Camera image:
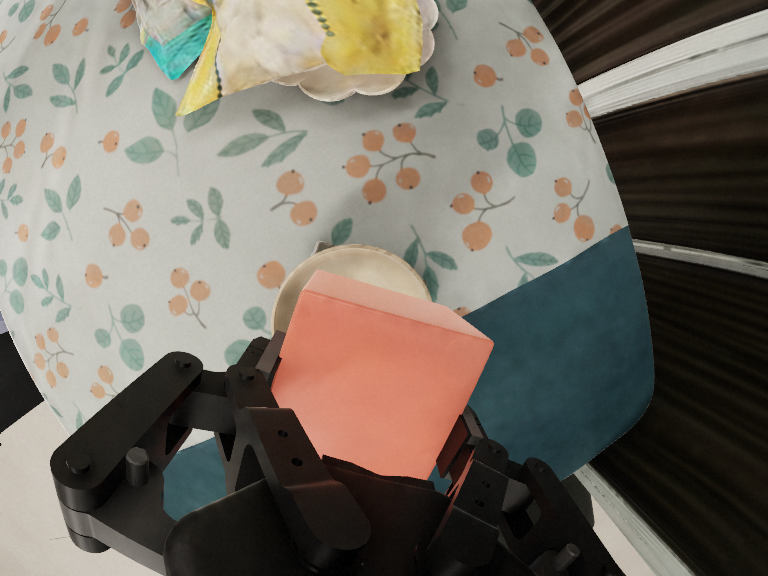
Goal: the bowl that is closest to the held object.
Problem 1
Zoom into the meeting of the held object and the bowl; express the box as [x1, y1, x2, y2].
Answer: [200, 170, 490, 460]
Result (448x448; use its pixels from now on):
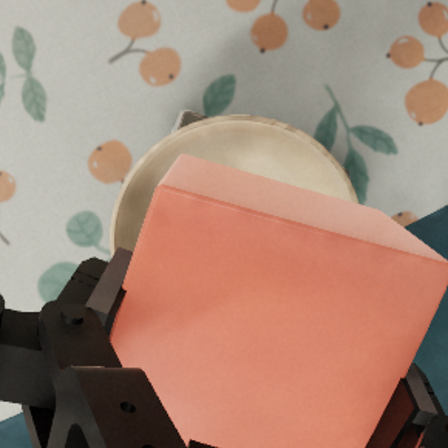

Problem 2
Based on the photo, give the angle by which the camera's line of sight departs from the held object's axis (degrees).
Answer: 18.8°

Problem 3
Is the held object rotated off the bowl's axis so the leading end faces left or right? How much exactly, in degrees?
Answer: Right, 0.8°

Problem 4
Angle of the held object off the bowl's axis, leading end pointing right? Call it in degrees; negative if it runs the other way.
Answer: 0.8

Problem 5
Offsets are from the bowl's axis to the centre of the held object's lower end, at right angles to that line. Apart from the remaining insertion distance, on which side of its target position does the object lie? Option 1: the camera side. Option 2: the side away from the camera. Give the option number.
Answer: 1

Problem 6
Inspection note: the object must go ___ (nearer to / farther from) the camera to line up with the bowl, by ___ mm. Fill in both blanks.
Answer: Farther from, 6.0 mm

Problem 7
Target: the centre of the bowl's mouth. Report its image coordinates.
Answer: [238, 245]

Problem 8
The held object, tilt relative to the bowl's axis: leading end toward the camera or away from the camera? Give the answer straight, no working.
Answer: Away

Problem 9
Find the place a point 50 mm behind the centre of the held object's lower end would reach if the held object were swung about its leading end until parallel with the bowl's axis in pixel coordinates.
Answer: [256, 346]

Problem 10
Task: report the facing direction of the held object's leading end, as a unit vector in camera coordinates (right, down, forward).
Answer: [-0.11, -0.15, 0.98]

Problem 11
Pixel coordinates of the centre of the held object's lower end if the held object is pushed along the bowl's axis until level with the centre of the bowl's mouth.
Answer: [236, 232]

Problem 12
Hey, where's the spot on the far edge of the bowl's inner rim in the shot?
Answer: [256, 354]

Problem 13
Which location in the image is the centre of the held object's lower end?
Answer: [244, 281]
